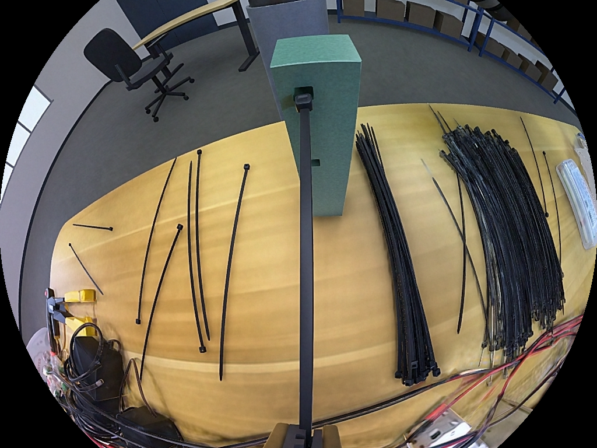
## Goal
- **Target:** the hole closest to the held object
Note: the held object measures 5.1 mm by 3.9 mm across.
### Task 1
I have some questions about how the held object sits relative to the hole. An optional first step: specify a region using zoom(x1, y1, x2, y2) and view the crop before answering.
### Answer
zoom(260, 60, 360, 160)
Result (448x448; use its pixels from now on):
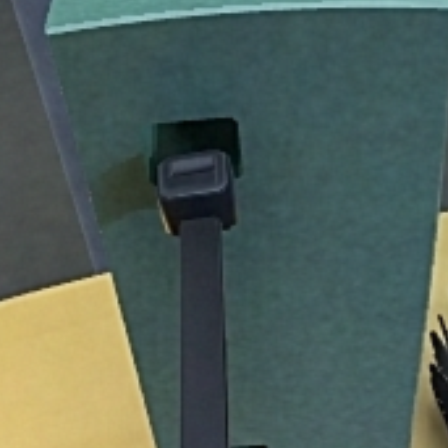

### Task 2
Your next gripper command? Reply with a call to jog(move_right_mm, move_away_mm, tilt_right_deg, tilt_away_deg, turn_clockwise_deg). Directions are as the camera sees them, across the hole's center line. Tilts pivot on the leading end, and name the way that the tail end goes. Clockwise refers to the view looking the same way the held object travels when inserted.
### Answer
jog(-0.4, 0.0, -1, -1, 5)

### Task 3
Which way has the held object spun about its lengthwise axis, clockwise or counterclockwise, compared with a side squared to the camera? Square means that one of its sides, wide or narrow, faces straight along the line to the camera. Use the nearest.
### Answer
counterclockwise
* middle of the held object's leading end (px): (197, 171)
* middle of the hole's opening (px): (192, 151)
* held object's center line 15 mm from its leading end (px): (200, 312)
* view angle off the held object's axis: 37°
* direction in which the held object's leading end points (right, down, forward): [0.00, -0.95, 0.31]
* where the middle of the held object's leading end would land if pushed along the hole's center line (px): (197, 152)
